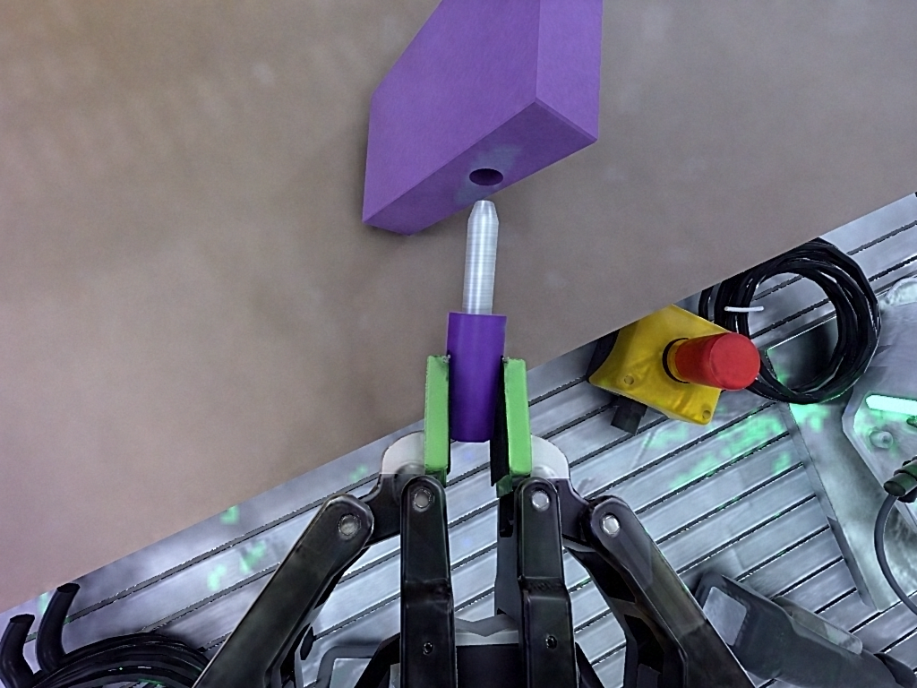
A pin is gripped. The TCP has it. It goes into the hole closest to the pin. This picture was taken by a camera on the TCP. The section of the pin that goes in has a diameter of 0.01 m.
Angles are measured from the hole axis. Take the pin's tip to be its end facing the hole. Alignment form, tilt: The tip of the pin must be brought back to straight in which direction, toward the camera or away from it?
The tip must be brought back 10° away from the camera.
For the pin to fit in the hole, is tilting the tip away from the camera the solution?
Yes
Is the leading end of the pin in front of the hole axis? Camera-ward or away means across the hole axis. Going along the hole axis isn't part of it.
No
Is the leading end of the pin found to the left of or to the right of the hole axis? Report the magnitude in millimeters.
0 mm
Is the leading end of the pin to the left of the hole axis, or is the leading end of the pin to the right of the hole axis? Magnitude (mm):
0 mm
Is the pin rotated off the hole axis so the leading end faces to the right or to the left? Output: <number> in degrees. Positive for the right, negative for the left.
1
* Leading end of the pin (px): (484, 202)
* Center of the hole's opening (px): (486, 177)
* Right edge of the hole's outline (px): (503, 178)
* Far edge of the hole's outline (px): (485, 185)
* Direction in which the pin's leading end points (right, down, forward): [0.07, -0.99, -0.11]
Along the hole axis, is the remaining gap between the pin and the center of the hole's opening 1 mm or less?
No
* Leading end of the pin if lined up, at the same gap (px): (484, 199)
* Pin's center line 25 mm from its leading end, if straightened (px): (480, 277)
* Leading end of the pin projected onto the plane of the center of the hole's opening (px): (485, 181)
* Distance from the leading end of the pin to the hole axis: 2 mm
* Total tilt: 10 deg
